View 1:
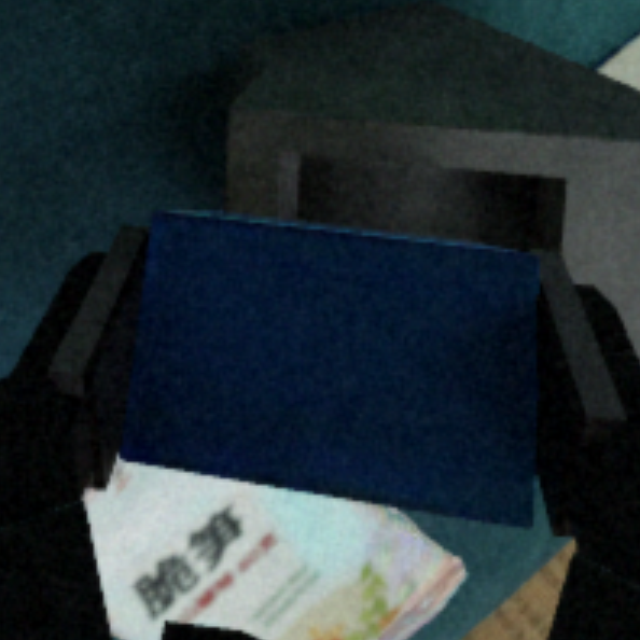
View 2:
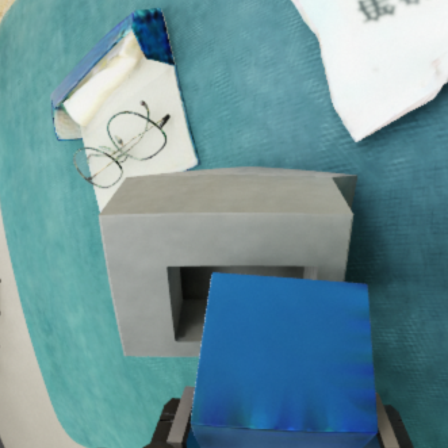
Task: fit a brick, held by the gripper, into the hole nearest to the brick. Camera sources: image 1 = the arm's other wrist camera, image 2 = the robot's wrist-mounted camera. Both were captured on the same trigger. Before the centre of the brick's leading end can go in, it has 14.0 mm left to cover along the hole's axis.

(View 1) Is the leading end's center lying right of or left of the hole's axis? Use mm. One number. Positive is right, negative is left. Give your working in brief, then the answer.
Leading end at (327, 308), hole at (412, 249)
Gap along the axis ≈ 14.0 mm
Pushed straight in, it lands at (333, 280)
Its miss has a component of 74.1 px left
Scale that way ≈ 4.1 px/mm
Offset = 74.1 / 4.1 = 18.1 mm
=> -18.1

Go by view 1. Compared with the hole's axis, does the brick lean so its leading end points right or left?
Left

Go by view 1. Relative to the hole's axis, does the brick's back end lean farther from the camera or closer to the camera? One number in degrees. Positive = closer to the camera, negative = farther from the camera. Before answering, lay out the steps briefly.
If it were straight, the brick would be seen about 29° from end-on
It's seen about 6° from end-on
Its back end leans 29 - 6 = 23° closer to the camera, so its leading end points farther from the camera
=> 23

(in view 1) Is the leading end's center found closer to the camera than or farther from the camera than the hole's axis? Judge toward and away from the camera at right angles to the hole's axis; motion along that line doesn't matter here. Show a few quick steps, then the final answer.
View 1: leading end at (327, 308), hole at (412, 249)
View 2: leading end at (286, 303), hole at (242, 305)
Let g be the gap along the axis, d the offset away from view 1's camera, and s the offset to the right in view 1
s ≈ -18.1 mm
In view 1 it looks 15.0 mm out along the axis: 0.41 g + 0.9 d + 0.1 s = 15.0
In view 2 it looks -0.7 mm out along the axis: 0.57 g - 0.82 d - 0.07 s = -0.7
Solving: g = 14.1 mm, d = 12.2 mm
=> Farther
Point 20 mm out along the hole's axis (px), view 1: (411, 288)
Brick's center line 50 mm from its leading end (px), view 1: (325, 342)
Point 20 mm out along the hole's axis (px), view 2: (243, 331)
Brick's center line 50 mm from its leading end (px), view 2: (284, 413)
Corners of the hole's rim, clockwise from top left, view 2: (166, 266), (318, 265), (310, 340), (175, 341)
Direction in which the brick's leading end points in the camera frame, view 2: [0.01, -0.83, 0.56]
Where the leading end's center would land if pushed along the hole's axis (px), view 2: (283, 286)

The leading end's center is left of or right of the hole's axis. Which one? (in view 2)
Right

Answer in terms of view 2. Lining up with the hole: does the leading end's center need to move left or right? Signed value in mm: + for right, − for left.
-19.9
